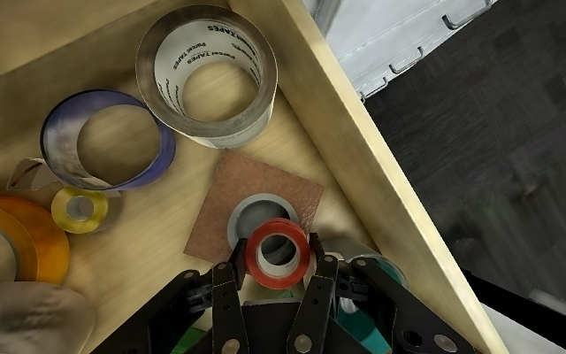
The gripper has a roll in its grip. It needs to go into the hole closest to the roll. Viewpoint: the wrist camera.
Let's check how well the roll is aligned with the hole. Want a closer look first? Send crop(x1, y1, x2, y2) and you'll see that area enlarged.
crop(190, 160, 360, 330)
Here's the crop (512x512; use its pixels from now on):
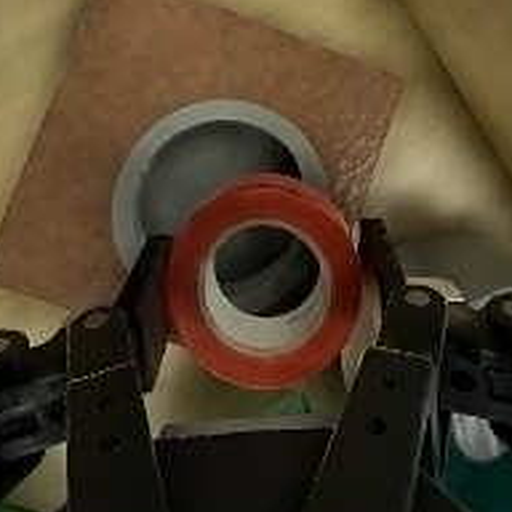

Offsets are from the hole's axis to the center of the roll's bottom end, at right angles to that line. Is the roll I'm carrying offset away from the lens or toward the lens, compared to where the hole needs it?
It's offset away from the lens.

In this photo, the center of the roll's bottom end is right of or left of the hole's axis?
Right

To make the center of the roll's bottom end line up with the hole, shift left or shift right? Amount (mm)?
Left, 10.7 mm

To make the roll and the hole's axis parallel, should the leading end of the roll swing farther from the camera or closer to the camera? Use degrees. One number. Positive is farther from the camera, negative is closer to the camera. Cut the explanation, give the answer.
-3
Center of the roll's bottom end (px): (266, 262)
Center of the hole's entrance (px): (222, 208)
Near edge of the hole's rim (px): (209, 121)
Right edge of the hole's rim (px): (309, 192)
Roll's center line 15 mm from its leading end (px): (264, 280)

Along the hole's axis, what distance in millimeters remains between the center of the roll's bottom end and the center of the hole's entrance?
Unclear from nearly end-on: about 0 to 15 mm. A look from the side would help.
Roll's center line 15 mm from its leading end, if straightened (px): (271, 282)
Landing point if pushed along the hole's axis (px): (265, 257)
